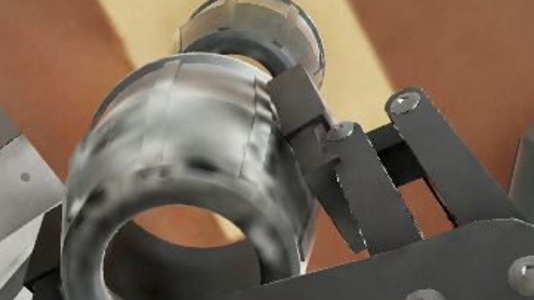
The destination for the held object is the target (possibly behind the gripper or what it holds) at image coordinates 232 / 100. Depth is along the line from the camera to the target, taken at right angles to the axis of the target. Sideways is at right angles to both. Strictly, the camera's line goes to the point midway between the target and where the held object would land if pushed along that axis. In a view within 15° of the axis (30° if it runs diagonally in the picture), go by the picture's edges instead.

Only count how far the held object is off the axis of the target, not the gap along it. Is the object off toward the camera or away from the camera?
away from the camera

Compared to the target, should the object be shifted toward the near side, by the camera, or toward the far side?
Toward the near side, 5.6 mm.

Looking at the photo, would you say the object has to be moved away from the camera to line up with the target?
No

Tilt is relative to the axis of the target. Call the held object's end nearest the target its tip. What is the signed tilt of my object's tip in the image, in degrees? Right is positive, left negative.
-6°

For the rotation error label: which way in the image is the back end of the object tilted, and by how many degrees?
Right, 6°

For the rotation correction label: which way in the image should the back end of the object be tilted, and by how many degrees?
Left, 6°
